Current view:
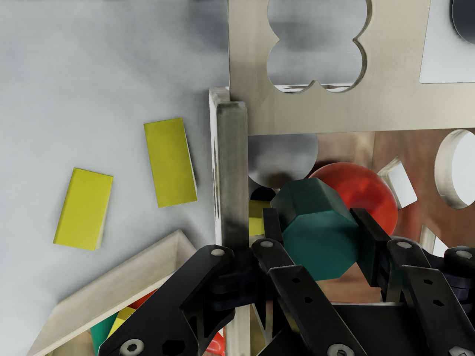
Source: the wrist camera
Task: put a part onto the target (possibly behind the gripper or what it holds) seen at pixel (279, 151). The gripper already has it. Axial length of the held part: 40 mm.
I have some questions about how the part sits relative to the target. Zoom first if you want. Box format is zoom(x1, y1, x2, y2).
zoom(140, 60, 420, 340)
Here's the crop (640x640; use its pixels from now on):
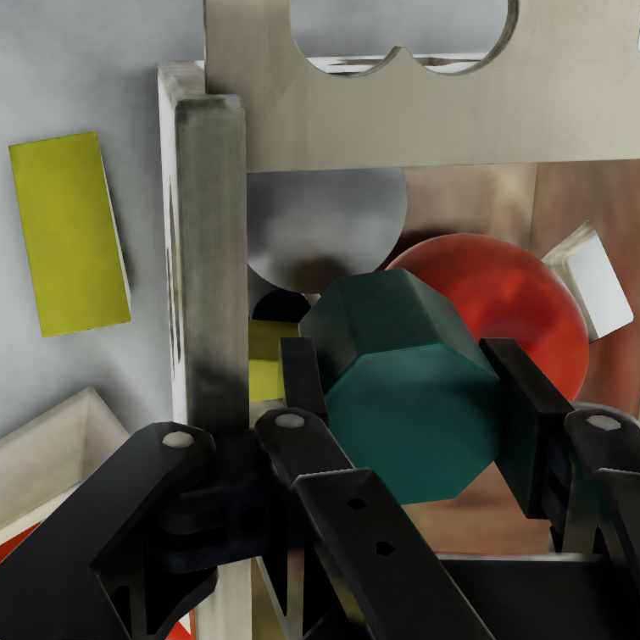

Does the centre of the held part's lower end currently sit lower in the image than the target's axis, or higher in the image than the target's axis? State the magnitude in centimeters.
Lower, 2.66 cm

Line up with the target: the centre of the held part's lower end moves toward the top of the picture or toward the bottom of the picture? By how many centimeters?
Up, 2.66 cm

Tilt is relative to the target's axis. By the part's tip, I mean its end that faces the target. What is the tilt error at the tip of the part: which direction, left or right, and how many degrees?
Right, 8°

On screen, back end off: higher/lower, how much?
Lower, 3°

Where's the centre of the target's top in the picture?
(319, 208)

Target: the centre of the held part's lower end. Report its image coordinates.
(377, 339)

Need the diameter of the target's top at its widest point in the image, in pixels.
184 px

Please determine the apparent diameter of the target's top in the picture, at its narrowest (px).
172 px

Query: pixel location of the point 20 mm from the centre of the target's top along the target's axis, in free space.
(337, 226)

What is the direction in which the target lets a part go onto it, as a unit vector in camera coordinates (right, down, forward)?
[-0.10, -0.31, 0.95]

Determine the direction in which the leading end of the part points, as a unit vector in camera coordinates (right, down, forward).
[0.03, -0.36, 0.93]

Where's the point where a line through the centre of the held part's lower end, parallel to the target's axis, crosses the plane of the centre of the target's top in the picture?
(345, 297)

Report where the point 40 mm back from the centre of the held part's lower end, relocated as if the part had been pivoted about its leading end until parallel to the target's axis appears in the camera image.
(436, 418)
